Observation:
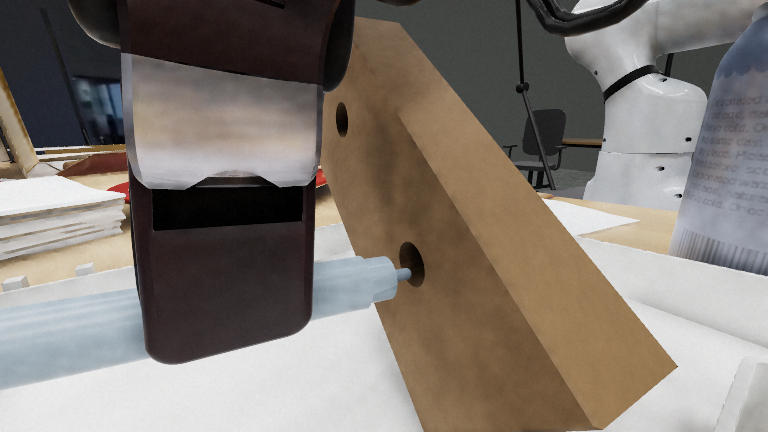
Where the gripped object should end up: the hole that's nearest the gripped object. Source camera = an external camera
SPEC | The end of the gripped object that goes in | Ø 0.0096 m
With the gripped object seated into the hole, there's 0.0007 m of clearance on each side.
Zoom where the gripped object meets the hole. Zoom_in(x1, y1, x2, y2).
zoom_in(300, 200, 460, 360)
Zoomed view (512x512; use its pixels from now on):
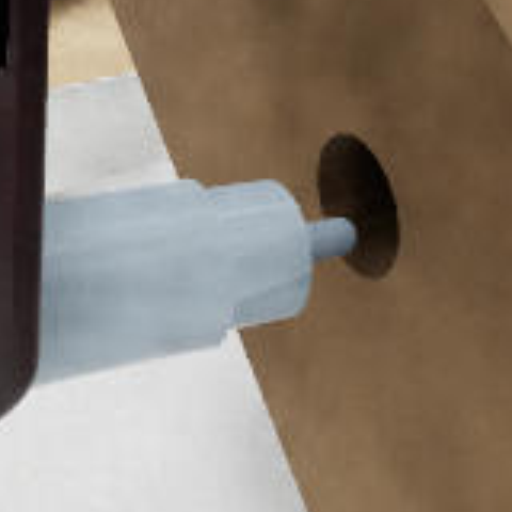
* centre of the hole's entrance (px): x=355, y=206
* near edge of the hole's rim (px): x=393, y=194
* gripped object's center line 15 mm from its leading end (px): x=166, y=268
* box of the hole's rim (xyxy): [317, 133, 398, 280]
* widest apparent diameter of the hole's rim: 152 px
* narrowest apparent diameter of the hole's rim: 73 px
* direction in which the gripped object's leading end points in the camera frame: [0.87, -0.06, 0.48]
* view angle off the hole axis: 61°
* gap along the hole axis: 0.3 mm
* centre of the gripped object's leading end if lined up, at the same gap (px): x=352, y=206
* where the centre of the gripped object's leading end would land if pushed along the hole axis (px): x=356, y=233

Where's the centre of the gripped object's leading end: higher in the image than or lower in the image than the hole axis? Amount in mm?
lower, 1.9 mm

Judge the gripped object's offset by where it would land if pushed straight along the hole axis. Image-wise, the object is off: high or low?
Low

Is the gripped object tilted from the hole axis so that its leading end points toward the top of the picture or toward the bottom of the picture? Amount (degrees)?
down, 5°

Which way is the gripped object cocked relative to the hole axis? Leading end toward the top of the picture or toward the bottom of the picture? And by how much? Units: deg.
down, 5°

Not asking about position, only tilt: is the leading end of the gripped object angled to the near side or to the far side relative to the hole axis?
far side

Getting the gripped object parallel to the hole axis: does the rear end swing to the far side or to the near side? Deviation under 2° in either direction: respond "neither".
far side
